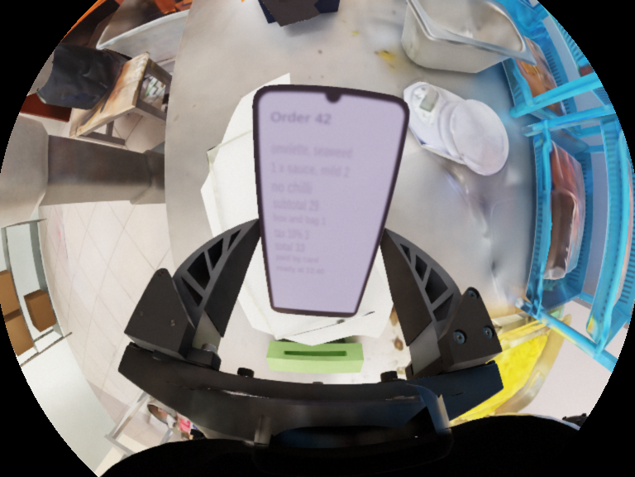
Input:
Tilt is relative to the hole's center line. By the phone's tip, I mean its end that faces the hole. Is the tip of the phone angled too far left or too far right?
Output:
Too far left

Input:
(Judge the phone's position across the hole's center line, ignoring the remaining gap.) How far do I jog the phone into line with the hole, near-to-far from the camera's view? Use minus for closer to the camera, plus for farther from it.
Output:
+13.5 mm

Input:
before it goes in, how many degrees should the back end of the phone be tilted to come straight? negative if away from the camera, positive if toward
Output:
-9.0°
